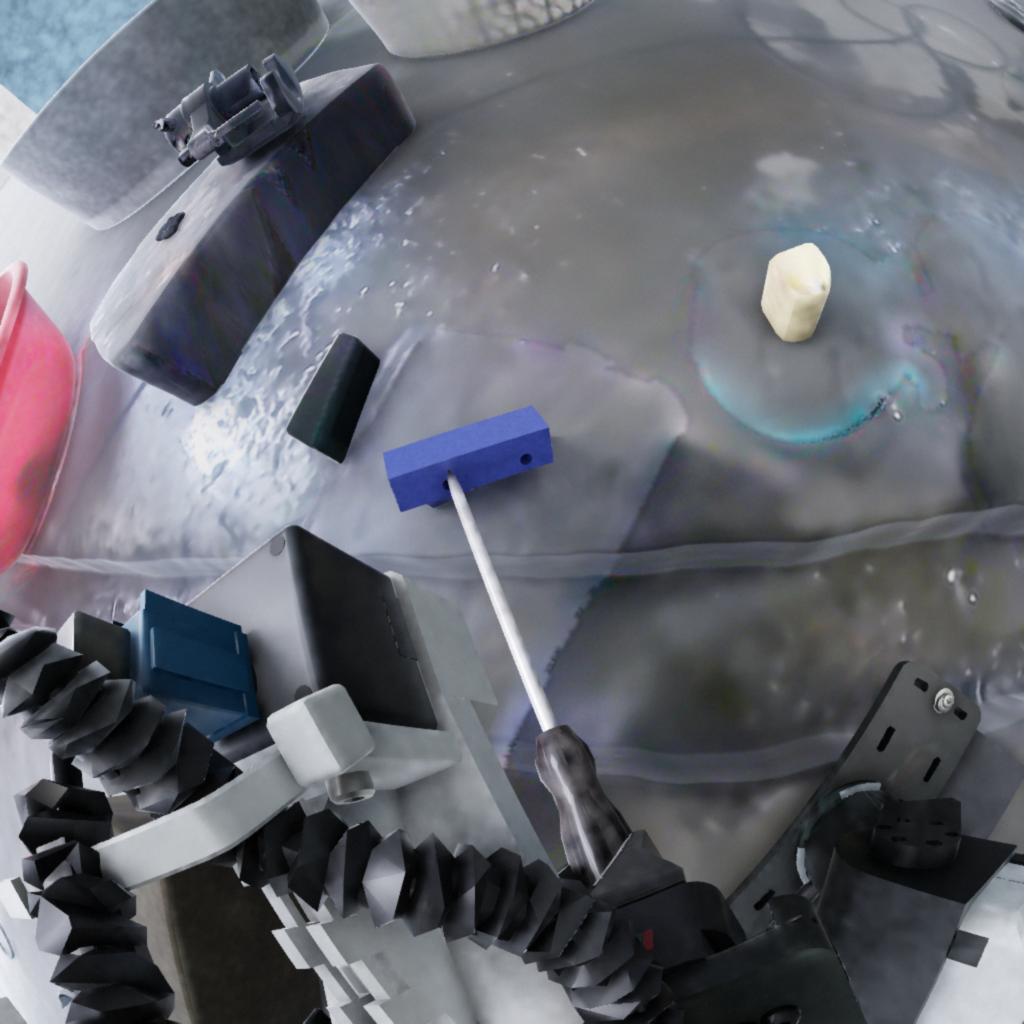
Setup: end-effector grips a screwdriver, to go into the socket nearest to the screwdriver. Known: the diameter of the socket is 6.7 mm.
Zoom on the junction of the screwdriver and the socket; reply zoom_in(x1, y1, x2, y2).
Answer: zoom_in(390, 420, 490, 520)
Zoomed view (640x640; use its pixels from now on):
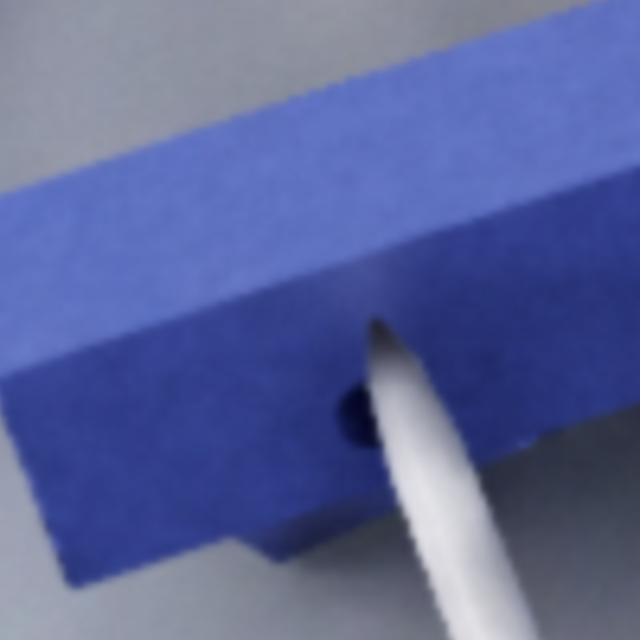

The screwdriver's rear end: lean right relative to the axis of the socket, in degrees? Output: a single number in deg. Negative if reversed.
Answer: 0

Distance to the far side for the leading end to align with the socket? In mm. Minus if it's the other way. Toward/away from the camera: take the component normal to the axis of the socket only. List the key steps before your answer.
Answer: Leading end at [375, 323], socket at [376, 413]
Gap along the axis ≈ 0.8 mm
Pushed straight in, it lands at [373, 318]
Its miss has a component of 88.9 px to the near side
Scale that way ≈ 10.34 px/mm
Offset = 88.9 / 10.34 = 8.6 mm
Final answer: 8.6

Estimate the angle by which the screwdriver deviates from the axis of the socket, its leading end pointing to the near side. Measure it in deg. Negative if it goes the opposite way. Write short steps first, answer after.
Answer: Leading end at [375, 323]
30 mm back along its center line: [477, 586]
If it were straight, that would be at [461, 543]
The difference has a component of 49.2 px to the far side
At about 10.91 px/mm, that's 49.2 / 10.91 = 4.5 mm
Its rear end leans asin(4.5 / 30) = 9° that way, so its leading end points to the near side
Final answer: 9

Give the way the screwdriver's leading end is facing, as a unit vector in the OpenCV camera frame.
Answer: [-0.33, -0.69, 0.65]

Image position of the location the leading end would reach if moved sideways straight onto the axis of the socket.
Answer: [378, 418]
